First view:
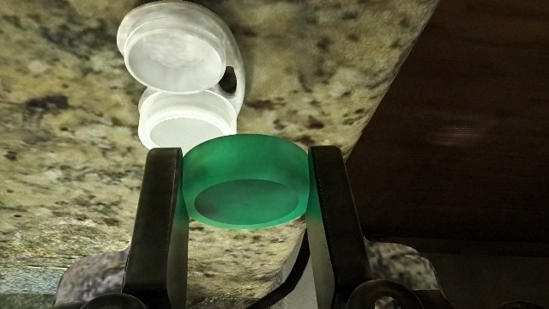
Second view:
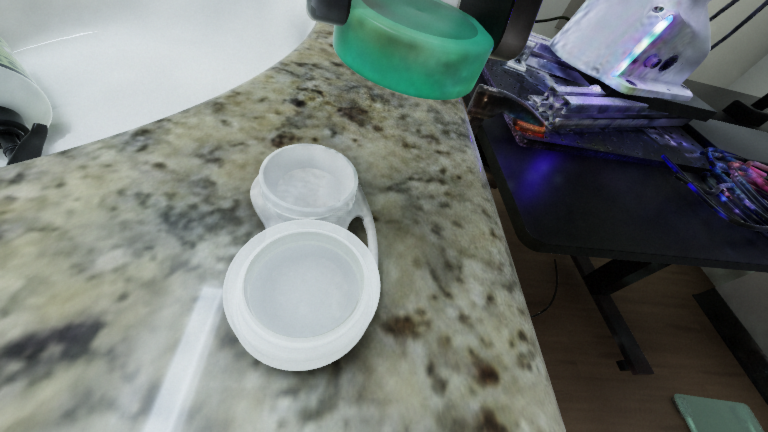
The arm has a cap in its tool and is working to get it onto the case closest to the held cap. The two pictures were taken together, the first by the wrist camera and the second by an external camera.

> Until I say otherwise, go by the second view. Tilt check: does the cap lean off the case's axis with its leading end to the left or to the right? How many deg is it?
left, 1°
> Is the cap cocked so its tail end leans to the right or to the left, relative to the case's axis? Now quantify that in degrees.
right, 1°
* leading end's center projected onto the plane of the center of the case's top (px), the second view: [375, 173]
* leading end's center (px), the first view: [245, 168]
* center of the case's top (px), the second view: [310, 173]
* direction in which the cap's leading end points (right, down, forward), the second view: [-0.24, 0.62, 0.75]
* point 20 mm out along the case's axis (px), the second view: [313, 109]
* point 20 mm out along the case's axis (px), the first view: [170, 127]
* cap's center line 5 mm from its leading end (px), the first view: [246, 187]
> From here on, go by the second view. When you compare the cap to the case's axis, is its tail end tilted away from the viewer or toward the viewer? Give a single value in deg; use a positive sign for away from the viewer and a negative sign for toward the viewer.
1
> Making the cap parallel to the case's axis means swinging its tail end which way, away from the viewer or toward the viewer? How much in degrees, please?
toward, 1°
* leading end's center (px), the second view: [405, 60]
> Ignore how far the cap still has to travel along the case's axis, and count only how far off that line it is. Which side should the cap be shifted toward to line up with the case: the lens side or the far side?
the lens side
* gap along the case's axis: 33.0 mm
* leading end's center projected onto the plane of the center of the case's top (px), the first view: [245, 59]
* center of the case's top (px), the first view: [175, 64]
